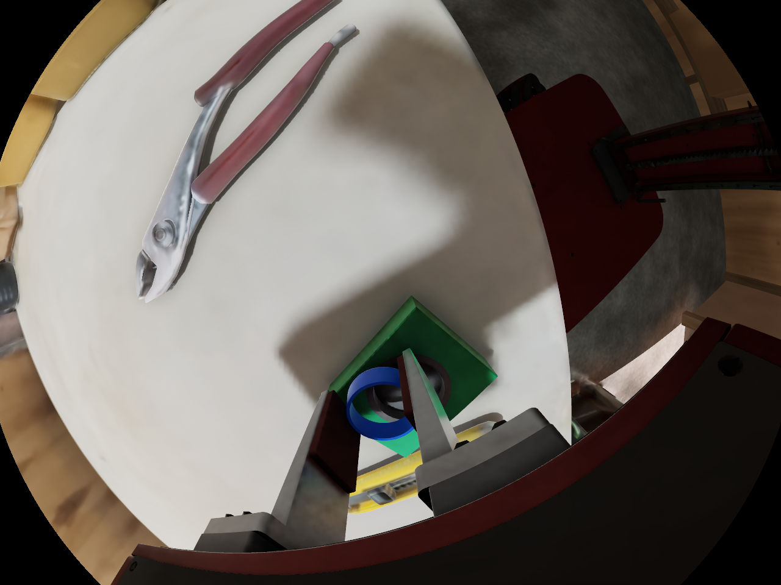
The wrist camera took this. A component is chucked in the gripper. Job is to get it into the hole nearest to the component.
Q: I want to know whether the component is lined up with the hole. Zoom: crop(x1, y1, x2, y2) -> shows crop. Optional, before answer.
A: crop(280, 290, 460, 470)
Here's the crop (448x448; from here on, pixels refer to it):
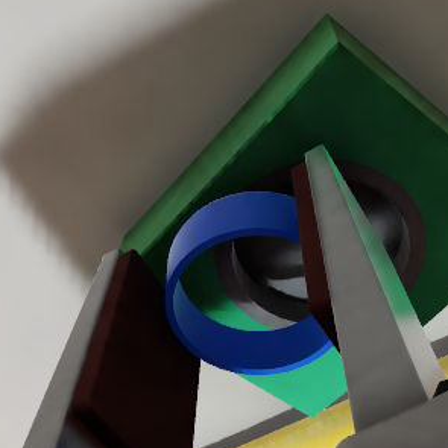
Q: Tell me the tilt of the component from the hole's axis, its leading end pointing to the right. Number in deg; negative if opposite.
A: -0.4
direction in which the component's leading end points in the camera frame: [-0.03, -0.21, 0.98]
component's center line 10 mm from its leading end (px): (258, 299)
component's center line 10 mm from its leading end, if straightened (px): (258, 300)
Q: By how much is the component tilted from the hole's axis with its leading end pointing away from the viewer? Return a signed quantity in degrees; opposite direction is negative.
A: 0.4
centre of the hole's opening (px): (321, 254)
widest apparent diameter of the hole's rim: 178 px
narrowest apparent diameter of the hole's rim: 147 px
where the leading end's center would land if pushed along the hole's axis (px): (258, 244)
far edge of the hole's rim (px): (325, 323)
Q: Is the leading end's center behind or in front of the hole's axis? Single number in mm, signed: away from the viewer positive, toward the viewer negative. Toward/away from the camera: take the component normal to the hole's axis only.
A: -4
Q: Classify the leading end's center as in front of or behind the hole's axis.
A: in front
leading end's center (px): (258, 268)
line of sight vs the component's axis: 33.3°
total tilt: 0.6°
